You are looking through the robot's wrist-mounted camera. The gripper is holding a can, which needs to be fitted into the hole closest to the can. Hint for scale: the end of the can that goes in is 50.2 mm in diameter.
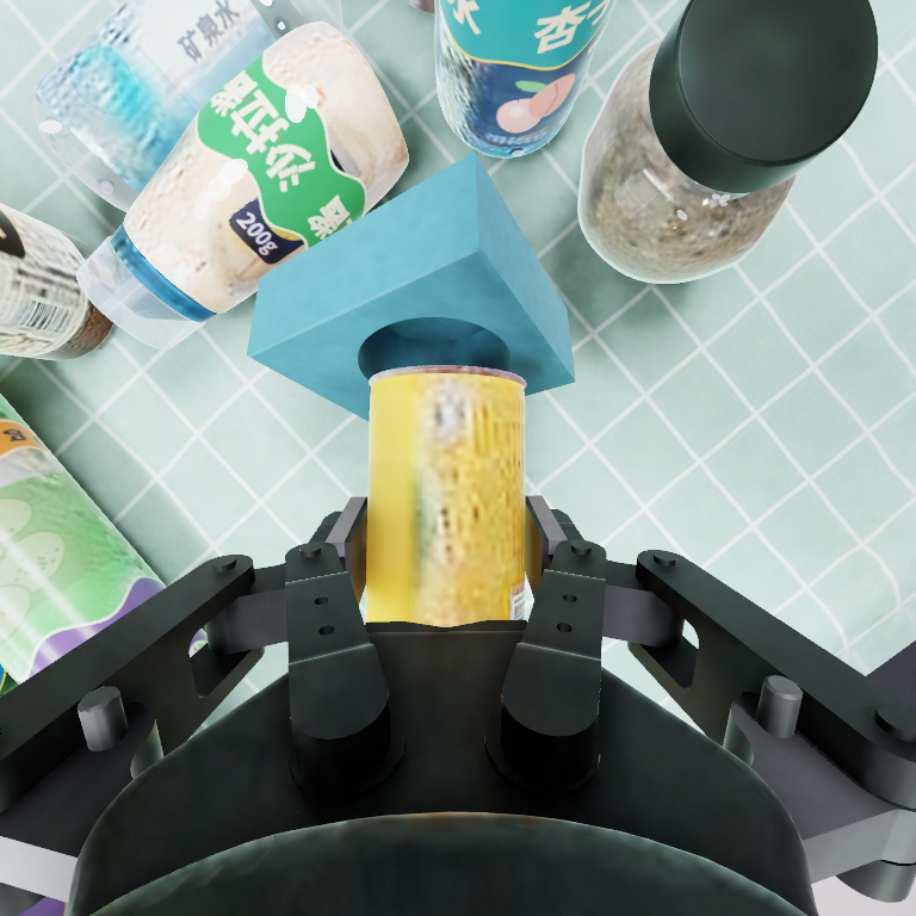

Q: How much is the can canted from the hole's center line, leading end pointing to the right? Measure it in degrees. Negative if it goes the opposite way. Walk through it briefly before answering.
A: Leading end at (447, 382)
50 mm back along its center line: (446, 538)
If it were straight, that would be at (449, 536)
The difference has a component of 2.3 px to the left
At about 3.31 px/mm, that's 2.3 / 3.31 = 0.7 mm
Its tail end leans asin(0.7 / 50) = 1° that way, so its leading end points to the right
=> +1

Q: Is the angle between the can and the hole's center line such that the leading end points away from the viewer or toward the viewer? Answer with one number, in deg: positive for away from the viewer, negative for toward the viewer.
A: -19

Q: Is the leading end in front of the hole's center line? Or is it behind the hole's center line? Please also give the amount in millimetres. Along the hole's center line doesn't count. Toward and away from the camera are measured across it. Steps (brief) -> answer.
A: Leading end at (447, 382), hole at (435, 365)
Gap along the axis ≈ 10.2 mm
Pushed straight in, it lands at (447, 355)
Its miss has a component of 10.2 px toward the viewer
Scale that way ≈ 1.65 px/mm
Offset = 10.2 / 1.65 = 6.2 mm
=> 6.2 mm in front

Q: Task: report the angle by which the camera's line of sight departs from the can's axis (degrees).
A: 79
